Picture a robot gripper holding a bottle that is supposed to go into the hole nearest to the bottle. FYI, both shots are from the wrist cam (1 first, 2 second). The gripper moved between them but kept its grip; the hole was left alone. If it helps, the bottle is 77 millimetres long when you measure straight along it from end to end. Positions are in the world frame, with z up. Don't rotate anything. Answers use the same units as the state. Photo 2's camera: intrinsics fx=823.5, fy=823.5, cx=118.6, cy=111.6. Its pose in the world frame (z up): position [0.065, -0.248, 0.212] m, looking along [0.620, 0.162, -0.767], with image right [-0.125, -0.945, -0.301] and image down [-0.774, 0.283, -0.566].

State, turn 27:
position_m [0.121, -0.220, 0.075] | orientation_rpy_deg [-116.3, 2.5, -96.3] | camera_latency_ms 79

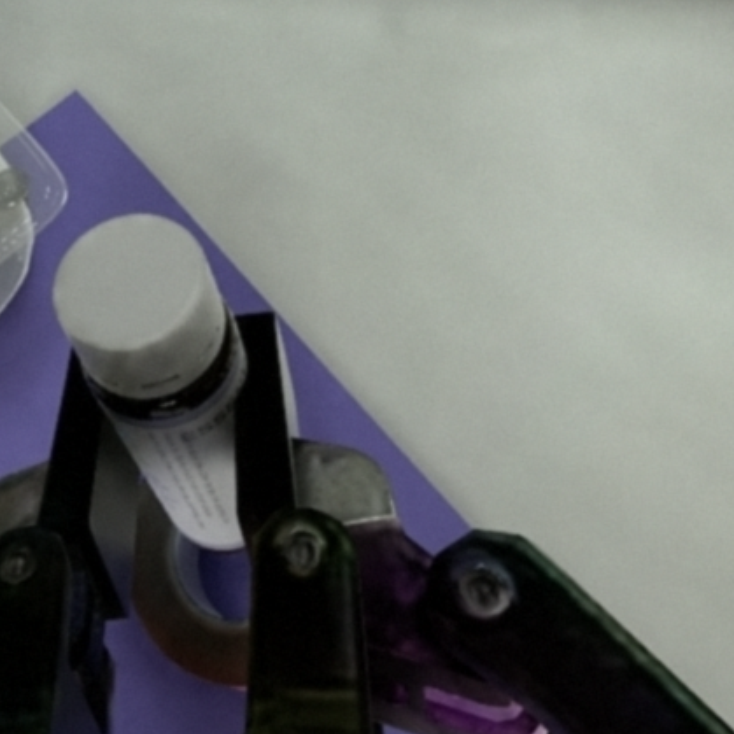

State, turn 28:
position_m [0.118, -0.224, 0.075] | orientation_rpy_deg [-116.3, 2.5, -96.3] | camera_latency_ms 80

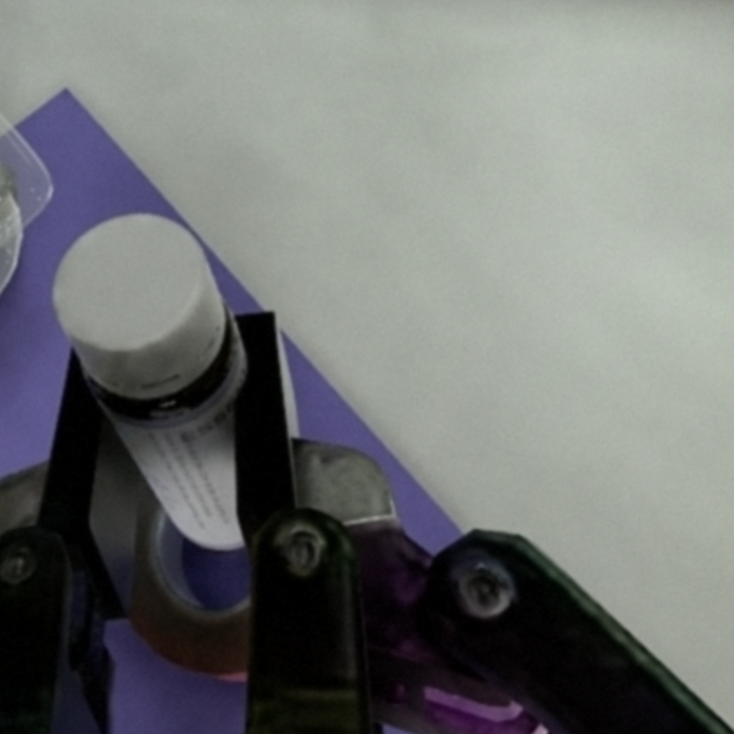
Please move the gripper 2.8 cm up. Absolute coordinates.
[0.118, -0.224, 0.103]
